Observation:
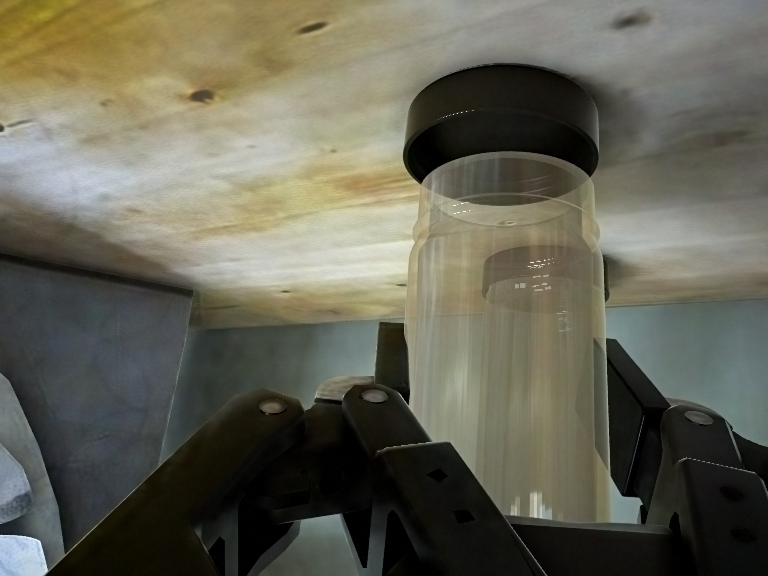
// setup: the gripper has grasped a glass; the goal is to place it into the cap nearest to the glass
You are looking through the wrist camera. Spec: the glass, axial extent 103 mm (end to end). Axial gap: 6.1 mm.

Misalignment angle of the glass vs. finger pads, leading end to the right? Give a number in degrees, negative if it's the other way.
1
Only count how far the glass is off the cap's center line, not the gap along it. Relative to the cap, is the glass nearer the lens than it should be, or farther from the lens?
Farther
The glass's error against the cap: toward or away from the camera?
Away
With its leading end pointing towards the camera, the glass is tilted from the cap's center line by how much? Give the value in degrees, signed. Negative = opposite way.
0
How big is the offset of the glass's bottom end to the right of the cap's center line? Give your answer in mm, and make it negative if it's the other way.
2
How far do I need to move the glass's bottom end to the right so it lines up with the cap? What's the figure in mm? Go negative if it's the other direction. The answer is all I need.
-2
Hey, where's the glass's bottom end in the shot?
(504, 195)
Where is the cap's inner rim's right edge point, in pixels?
(593, 165)
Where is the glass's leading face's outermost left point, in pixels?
(419, 195)
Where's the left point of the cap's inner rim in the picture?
(407, 162)
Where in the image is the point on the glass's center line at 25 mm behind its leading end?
(503, 285)
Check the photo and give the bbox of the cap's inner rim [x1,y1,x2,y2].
[407, 111, 592, 204]
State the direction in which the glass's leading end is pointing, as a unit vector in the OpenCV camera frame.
[0.07, -0.95, 0.31]
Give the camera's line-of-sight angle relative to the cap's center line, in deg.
61
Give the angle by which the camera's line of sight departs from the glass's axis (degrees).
63
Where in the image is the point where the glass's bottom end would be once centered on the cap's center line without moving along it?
(496, 185)
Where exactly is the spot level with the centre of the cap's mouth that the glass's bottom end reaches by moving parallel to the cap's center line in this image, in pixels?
(505, 174)
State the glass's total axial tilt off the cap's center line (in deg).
2
